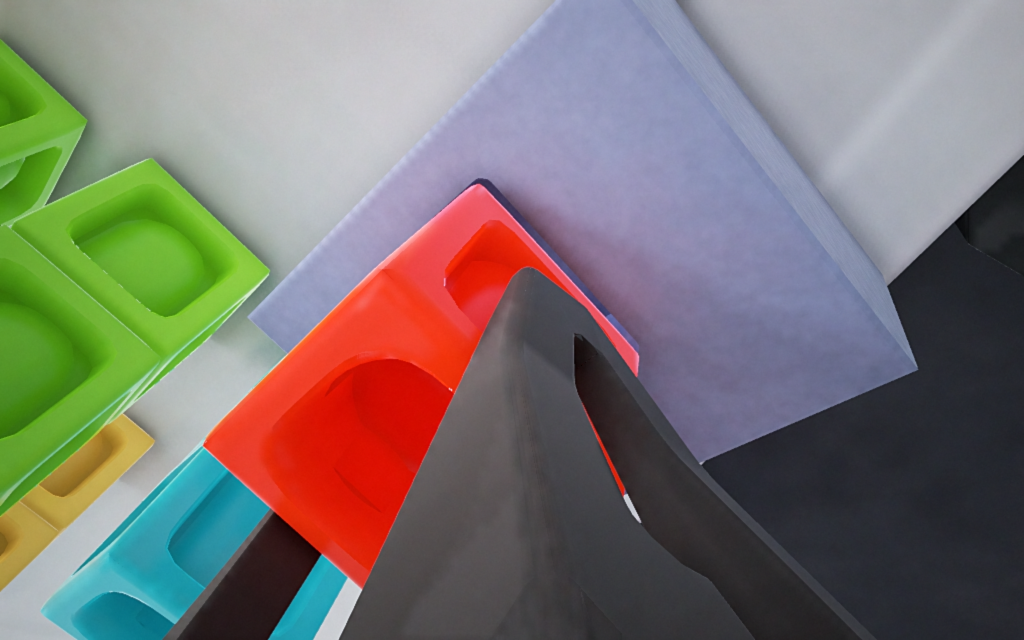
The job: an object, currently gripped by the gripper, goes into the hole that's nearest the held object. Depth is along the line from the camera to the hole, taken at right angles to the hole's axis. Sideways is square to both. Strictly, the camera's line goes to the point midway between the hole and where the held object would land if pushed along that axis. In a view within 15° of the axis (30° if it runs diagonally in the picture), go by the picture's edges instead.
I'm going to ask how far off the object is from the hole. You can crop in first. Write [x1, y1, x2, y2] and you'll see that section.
[90, 0, 700, 610]
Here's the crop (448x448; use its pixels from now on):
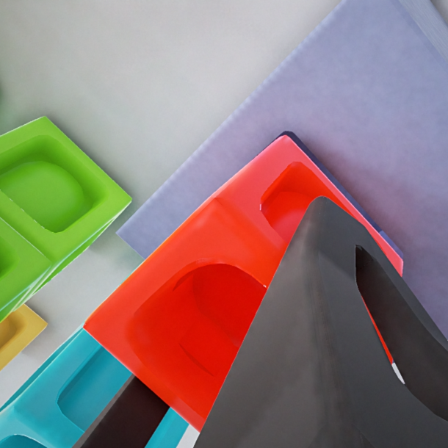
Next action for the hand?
Tilt the object's rear end 8 degrees further from the camera, pivoting on its leading end. Shift the object 0.7 mm to the left and 2.3 mm further from the camera. Then guide it straight in.
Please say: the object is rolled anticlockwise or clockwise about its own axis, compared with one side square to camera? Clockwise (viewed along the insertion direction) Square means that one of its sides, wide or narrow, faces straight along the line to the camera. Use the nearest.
clockwise
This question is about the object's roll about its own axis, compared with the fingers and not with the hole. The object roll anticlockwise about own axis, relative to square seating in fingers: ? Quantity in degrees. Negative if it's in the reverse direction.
0
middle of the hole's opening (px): [290, 238]
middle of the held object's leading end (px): [287, 247]
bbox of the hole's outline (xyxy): [184, 126, 407, 323]
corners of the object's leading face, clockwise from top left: [179, 235], [286, 130], [406, 261], [288, 342]
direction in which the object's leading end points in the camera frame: [0.22, -0.42, 0.88]
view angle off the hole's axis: 38 degrees
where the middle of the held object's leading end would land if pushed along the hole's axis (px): [295, 233]
